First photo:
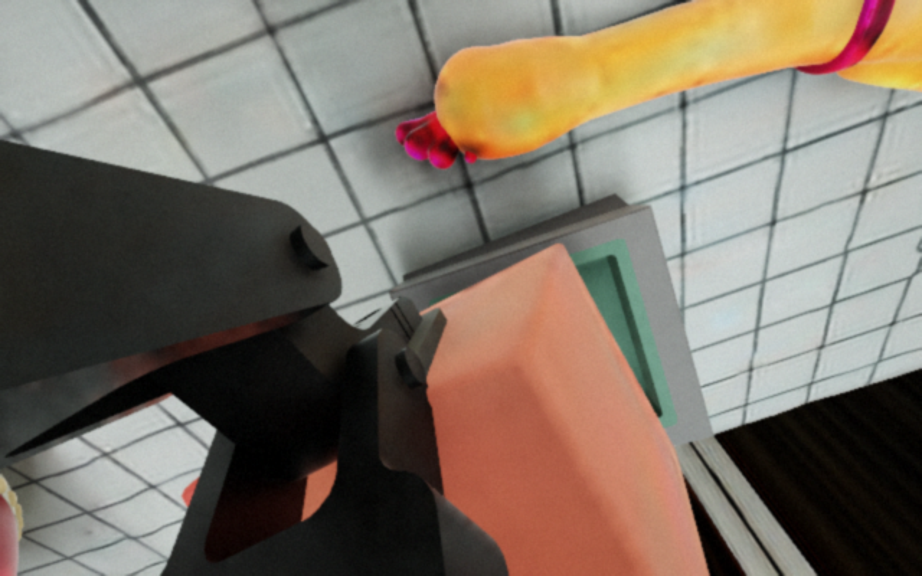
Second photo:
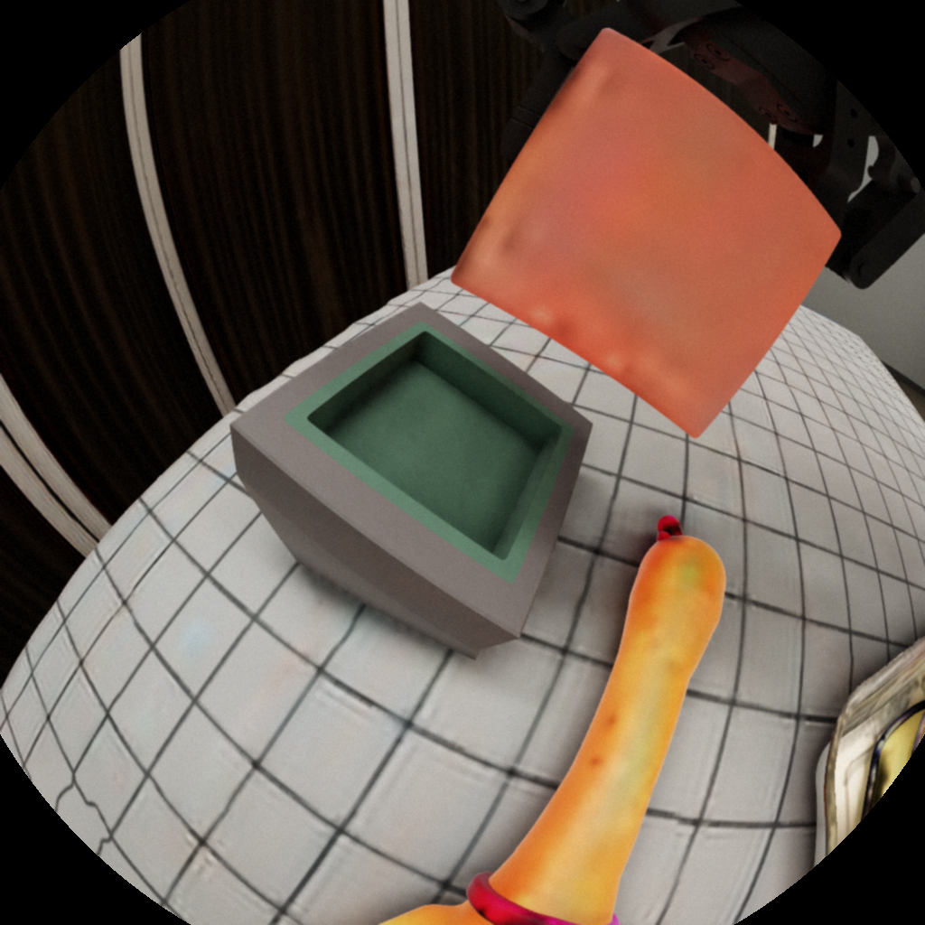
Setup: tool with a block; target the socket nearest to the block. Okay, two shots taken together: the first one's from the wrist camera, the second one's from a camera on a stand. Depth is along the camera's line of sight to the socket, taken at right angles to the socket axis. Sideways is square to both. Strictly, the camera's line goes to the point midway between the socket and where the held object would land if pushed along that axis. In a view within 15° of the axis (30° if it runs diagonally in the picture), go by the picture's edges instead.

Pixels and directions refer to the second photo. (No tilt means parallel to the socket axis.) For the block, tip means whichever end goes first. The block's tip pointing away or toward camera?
toward
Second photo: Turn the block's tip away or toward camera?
away
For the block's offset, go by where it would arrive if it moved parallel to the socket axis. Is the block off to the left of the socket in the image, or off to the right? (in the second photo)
It's off to the right.
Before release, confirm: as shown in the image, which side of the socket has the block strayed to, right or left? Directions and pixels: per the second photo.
Right
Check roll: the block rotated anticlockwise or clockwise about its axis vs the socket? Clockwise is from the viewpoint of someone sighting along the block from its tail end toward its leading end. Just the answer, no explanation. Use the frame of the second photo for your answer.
Anticlockwise
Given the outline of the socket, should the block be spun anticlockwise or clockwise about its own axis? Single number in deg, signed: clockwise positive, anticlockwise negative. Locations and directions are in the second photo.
11
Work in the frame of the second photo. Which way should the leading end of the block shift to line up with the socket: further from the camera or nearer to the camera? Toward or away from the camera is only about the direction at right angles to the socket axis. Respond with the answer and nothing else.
Nearer
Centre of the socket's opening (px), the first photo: [553, 362]
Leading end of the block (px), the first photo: [512, 391]
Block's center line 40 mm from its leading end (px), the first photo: [480, 486]
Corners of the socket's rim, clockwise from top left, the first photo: [443, 308], [615, 252], [663, 416], [498, 460]
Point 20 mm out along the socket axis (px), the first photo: [561, 382]
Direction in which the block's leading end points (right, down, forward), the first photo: [0.28, -0.30, 0.91]
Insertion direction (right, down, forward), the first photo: [0.08, -0.18, 0.98]
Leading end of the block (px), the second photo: [572, 329]
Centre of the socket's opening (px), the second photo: [456, 422]
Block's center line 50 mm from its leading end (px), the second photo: [661, 194]
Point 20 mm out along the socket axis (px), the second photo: [483, 381]
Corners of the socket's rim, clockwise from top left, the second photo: [305, 418], [424, 330], [562, 428], [504, 563]
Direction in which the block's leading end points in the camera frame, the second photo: [-0.45, 0.70, 0.56]
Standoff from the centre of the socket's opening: 44.3 mm
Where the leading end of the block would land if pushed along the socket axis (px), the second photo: [502, 420]
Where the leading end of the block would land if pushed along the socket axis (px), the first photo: [508, 345]
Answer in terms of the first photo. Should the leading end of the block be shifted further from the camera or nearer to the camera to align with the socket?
Further
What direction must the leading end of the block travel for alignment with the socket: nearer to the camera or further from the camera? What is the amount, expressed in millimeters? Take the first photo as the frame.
Further, 11.1 mm
